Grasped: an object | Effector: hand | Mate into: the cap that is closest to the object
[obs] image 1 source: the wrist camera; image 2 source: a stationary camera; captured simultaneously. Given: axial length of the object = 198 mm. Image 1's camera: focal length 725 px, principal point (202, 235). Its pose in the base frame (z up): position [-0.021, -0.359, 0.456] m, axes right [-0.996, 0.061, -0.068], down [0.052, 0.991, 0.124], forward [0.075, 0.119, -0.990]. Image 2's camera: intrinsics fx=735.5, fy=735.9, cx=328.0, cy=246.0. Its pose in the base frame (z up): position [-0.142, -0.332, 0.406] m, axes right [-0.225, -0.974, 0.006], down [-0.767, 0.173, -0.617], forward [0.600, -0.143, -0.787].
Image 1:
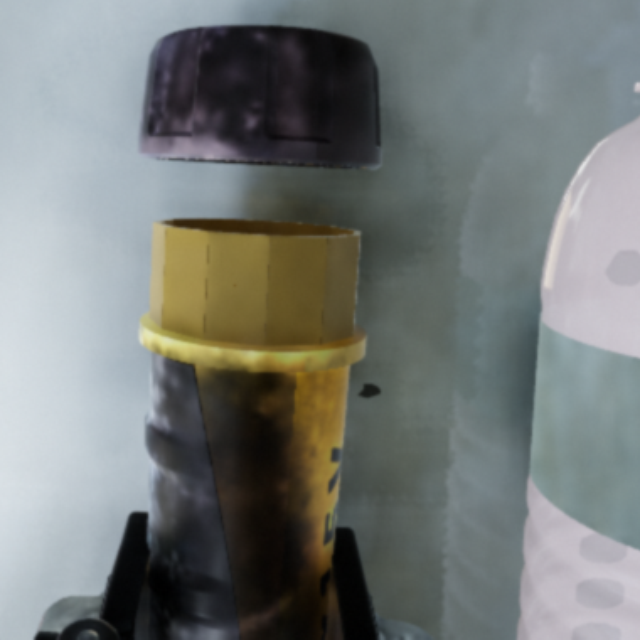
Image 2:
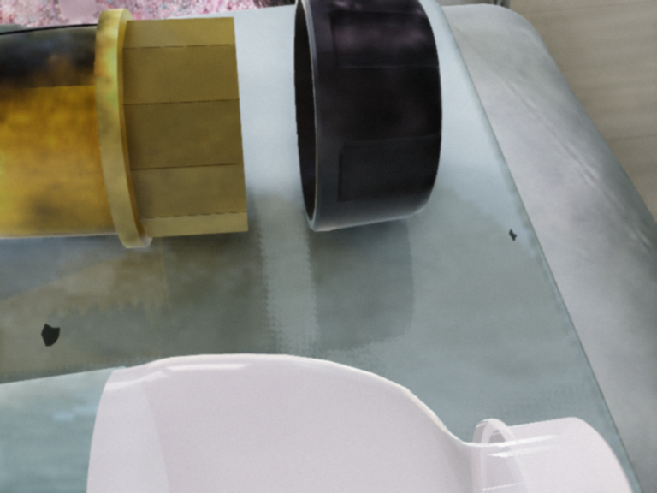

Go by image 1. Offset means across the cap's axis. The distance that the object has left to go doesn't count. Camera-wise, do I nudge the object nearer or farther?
nearer
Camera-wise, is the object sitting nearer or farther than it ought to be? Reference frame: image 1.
farther
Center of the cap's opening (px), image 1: (257, 163)
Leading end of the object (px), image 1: (257, 226)
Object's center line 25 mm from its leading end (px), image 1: (251, 337)
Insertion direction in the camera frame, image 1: [0.05, -0.99, -0.09]
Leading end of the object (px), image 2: (241, 125)
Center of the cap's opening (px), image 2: (304, 113)
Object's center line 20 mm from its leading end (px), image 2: (147, 130)
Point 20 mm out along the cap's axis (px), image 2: (211, 117)
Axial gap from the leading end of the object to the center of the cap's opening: 14 mm
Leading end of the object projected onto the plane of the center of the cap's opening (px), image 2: (304, 122)
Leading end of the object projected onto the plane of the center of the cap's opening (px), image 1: (260, 163)
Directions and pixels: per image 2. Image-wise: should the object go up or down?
Up
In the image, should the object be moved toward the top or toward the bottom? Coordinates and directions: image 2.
Top
